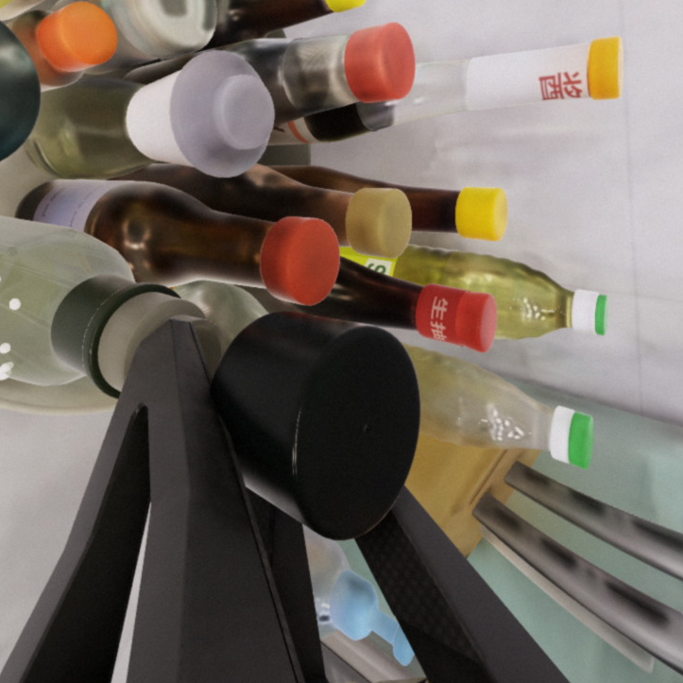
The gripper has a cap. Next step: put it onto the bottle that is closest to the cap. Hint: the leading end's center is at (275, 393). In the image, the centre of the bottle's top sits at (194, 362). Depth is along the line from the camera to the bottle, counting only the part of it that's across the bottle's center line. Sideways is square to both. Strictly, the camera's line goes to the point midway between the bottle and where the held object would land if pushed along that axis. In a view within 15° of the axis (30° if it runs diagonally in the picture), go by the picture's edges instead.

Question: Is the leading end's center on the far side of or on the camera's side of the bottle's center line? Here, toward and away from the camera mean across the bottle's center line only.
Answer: camera's side
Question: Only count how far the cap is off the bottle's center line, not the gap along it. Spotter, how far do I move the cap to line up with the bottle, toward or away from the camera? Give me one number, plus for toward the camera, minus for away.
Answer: -2 mm
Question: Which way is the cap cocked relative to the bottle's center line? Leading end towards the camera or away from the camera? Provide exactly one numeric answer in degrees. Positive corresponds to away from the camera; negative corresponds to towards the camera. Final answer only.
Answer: 9
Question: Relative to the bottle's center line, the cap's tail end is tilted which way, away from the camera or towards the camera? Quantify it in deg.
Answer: towards, 9 deg
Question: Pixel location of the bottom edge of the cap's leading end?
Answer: (243, 482)
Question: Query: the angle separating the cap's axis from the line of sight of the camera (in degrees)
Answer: 43 deg
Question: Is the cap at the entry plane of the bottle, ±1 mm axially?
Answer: no
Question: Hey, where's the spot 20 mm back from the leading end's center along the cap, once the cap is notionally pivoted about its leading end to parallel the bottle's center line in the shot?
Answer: (367, 432)
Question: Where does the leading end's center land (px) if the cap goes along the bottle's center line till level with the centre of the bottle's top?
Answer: (190, 357)
